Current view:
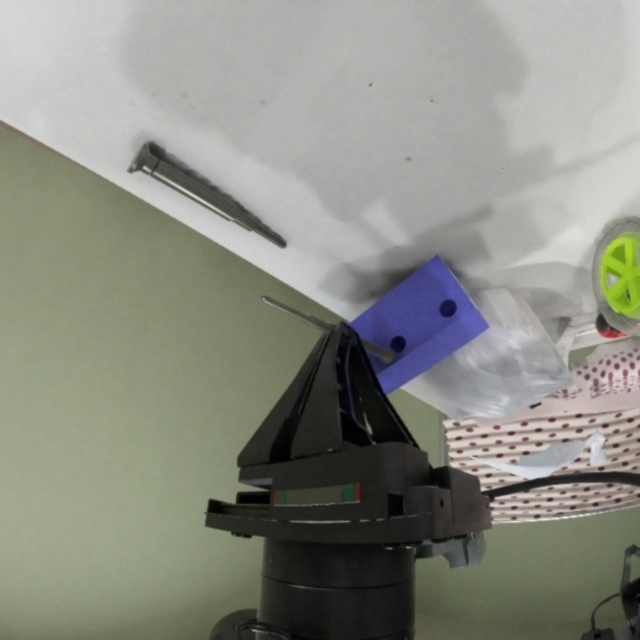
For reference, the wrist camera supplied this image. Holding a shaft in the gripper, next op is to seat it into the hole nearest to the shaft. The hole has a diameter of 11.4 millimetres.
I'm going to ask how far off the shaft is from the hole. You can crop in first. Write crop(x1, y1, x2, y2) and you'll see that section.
crop(330, 290, 430, 390)
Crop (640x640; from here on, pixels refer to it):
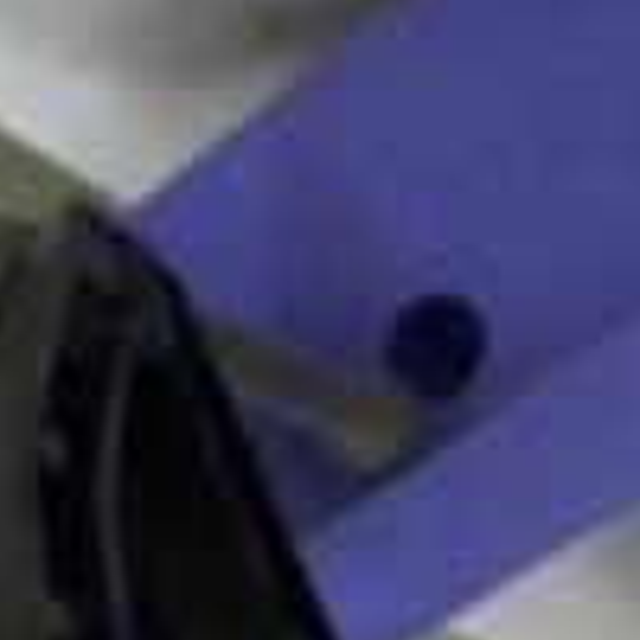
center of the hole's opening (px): [434, 348]
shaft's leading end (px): [374, 422]
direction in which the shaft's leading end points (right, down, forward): [0.67, 0.32, 0.67]
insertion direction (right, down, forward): [0.67, 0.30, 0.69]
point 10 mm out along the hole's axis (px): [384, 323]
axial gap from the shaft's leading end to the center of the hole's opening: 1.3 mm
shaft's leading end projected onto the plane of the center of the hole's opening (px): [380, 425]

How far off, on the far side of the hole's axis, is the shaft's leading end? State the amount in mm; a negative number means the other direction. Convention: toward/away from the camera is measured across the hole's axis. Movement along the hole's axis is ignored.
1.9

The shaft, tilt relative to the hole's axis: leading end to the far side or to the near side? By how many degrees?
near side, 2 degrees
